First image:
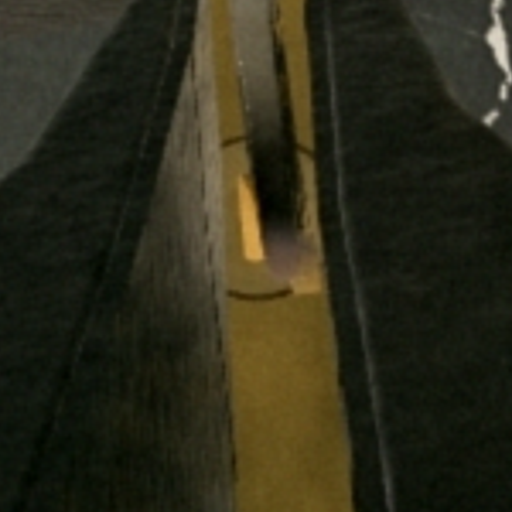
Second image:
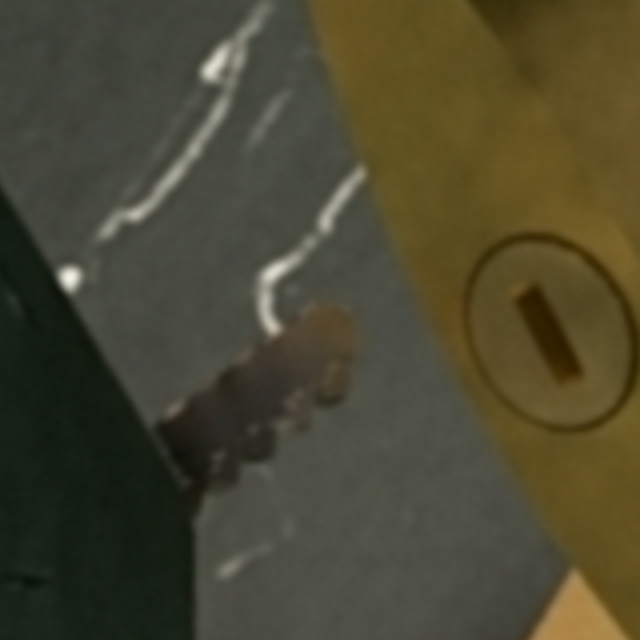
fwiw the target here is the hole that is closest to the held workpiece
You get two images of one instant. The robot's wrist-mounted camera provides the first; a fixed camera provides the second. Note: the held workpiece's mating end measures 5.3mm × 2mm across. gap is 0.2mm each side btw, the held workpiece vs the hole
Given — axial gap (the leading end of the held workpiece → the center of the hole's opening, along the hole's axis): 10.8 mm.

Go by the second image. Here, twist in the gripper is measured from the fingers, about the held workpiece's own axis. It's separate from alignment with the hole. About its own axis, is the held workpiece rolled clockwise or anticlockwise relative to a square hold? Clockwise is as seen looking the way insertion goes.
Anticlockwise
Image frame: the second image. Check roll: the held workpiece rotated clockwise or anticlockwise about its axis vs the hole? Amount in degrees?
2° anticlockwise
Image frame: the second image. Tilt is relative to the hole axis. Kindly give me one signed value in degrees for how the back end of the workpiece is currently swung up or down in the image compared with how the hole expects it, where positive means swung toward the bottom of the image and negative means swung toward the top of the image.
+5°
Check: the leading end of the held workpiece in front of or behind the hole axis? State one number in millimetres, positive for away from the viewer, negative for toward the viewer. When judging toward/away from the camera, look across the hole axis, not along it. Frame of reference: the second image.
3
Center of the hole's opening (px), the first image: [258, 216]
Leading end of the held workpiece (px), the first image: [305, 271]
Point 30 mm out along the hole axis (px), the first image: [218, 116]
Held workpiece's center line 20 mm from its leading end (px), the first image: [284, 178]
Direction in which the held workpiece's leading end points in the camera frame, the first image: [0.02, 0.39, 0.92]
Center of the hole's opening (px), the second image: [548, 334]
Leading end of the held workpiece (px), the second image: [345, 323]
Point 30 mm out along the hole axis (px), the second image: [228, 536]
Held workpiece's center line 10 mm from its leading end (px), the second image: [244, 403]
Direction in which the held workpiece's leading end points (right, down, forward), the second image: [0.57, -0.54, 0.62]
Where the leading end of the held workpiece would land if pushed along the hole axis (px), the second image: [456, 258]
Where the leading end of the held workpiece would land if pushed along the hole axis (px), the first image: [314, 298]
